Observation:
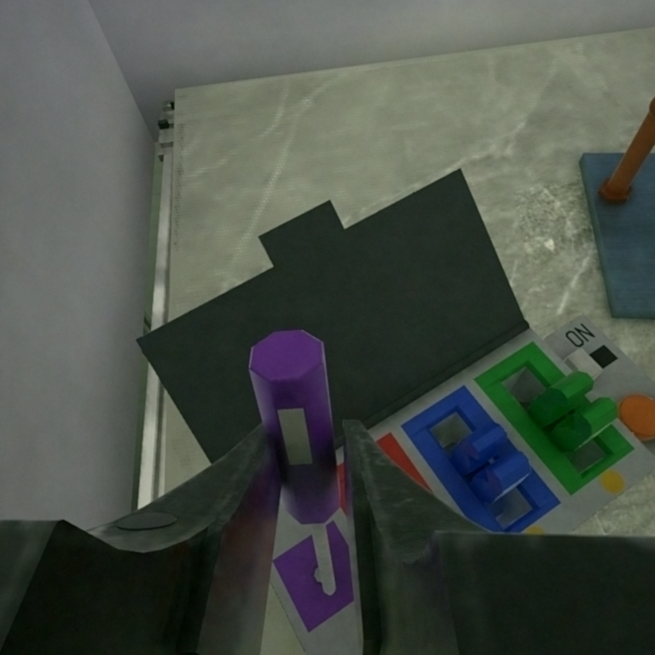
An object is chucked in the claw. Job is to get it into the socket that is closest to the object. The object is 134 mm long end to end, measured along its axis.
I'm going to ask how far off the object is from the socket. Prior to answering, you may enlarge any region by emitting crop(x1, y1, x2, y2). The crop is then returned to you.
crop(280, 545, 390, 655)
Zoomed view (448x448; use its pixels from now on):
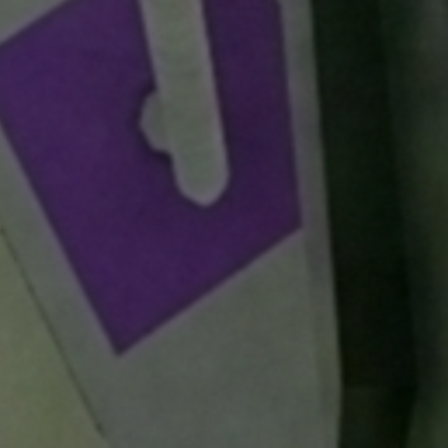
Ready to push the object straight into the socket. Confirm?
Not yet. Tilt the object's tail end 20° toward the bottom of the picture, pivoting on its leading end. Move the object 0.0059 m to the left and 0.0080 m toward the top of the picture. Then push it straight in.
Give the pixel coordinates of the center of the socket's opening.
(169, 117)
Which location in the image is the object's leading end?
(205, 190)
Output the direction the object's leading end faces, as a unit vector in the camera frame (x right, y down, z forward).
[0.08, 0.75, 0.65]
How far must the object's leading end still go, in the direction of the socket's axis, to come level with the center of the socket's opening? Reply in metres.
Hard to tell from nearly end-on: probably 0.0060 to 0.0330 m. A side view would settle it.
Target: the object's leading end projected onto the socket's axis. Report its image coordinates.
(146, 101)
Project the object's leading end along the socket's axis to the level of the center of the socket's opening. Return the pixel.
(222, 197)
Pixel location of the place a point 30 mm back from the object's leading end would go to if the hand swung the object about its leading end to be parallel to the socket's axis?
(181, 180)
